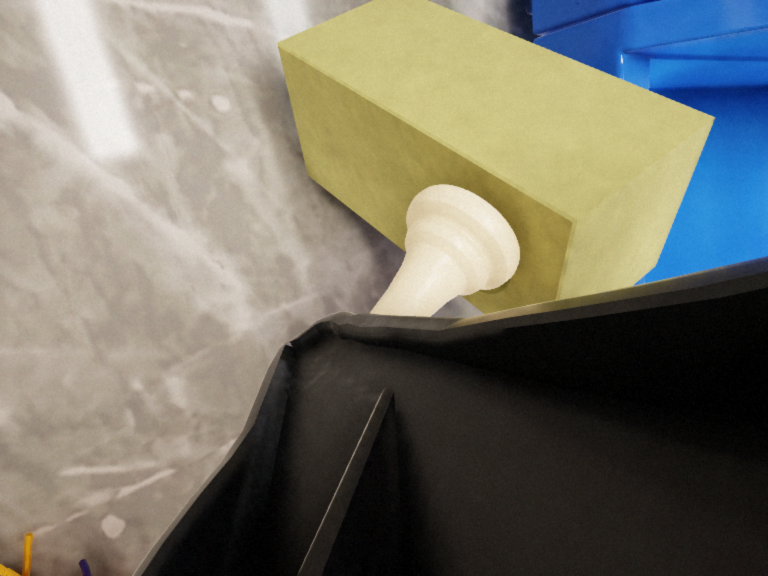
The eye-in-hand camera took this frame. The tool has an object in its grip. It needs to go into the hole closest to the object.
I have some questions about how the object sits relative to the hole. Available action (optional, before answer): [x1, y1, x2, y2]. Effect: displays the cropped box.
[320, 60, 640, 380]
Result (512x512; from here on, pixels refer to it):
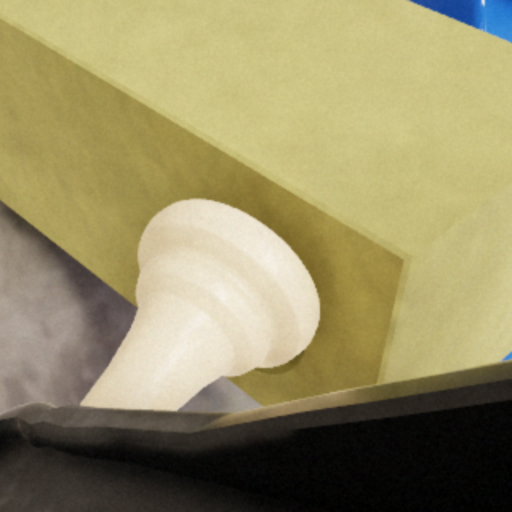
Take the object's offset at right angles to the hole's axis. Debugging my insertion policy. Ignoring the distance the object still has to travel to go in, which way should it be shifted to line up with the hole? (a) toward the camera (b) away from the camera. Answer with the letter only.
b
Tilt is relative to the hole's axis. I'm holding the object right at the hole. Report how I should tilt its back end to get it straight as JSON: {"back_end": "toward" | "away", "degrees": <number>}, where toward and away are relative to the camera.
{"back_end": "away", "degrees": 3}
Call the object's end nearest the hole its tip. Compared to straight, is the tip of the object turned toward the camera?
No
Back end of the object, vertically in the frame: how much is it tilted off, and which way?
14°, down
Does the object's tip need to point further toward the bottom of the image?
Yes
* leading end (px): (235, 274)
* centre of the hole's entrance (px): (232, 291)
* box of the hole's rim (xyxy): [167, 204, 306, 374]
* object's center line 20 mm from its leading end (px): (142, 387)
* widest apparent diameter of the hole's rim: 194 px
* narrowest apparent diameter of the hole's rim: 101 px
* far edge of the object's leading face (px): (194, 304)
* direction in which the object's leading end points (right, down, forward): [0.60, -0.69, 0.40]
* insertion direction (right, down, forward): [0.77, -0.52, 0.37]
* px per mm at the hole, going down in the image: 7.1
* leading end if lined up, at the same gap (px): (201, 313)
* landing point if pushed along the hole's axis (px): (269, 251)
